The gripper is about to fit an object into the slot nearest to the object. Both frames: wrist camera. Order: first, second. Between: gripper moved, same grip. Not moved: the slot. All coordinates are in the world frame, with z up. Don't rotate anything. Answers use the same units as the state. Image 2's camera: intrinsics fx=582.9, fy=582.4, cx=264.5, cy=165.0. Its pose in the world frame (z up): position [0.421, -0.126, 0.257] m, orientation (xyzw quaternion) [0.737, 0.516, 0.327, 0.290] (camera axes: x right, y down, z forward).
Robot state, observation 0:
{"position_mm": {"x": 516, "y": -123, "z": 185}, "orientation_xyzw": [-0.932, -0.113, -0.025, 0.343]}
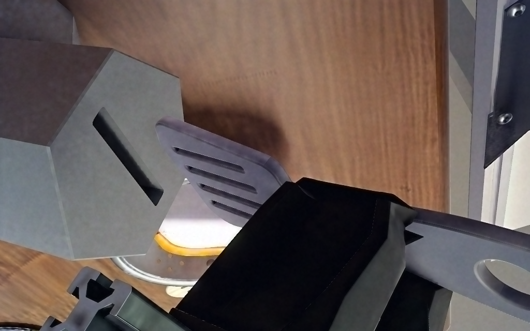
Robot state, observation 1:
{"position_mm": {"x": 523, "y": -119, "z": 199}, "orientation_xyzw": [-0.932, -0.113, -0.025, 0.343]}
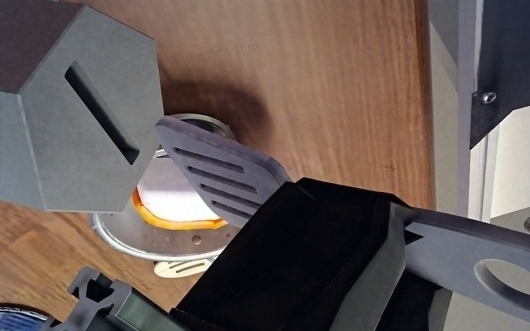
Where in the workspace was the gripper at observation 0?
{"x": 516, "y": -123, "z": 185}
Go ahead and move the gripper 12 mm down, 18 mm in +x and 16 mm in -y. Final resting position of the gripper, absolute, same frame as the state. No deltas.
{"x": 541, "y": -135, "z": 187}
